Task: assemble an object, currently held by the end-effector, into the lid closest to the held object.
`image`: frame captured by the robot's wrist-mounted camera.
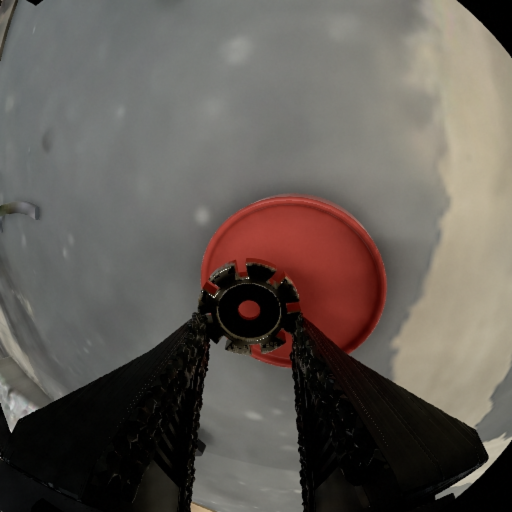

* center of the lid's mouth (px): (289, 296)
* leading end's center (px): (249, 304)
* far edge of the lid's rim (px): (259, 357)
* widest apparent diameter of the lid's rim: 178 px
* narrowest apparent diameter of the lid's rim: 159 px
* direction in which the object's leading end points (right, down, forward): [0.01, -0.26, 0.97]
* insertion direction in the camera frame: [0.25, -0.31, 0.92]
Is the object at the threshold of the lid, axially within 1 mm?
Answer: no
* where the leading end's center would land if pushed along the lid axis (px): (265, 278)
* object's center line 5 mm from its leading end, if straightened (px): (245, 311)
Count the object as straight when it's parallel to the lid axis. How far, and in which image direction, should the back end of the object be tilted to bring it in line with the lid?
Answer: 11.7° to the left
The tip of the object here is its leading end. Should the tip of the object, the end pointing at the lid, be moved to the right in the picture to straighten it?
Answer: Yes
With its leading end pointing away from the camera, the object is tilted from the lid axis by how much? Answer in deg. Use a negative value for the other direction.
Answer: 8.6
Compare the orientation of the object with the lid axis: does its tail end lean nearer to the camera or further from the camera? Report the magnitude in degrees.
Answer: nearer, 8.6 degrees
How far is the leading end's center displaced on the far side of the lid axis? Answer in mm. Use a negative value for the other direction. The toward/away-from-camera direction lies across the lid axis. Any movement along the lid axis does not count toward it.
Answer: -3.9
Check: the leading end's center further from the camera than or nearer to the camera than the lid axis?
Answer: nearer
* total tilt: 14.5 degrees
